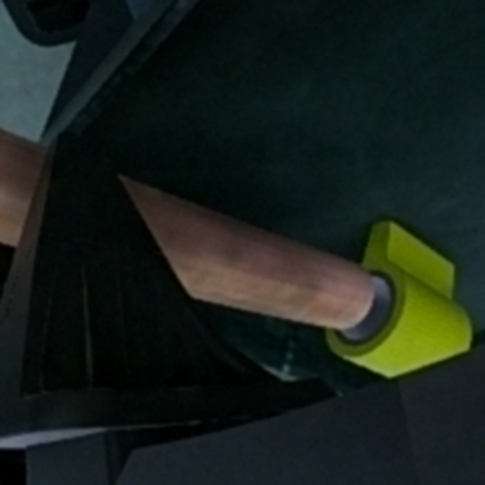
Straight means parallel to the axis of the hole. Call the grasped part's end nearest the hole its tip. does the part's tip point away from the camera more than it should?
yes

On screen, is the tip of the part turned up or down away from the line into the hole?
up

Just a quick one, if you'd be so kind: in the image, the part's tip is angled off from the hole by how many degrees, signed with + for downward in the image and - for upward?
-7°

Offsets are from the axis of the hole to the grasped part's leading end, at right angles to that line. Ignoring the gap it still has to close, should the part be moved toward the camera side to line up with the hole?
No

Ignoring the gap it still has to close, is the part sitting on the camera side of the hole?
Yes
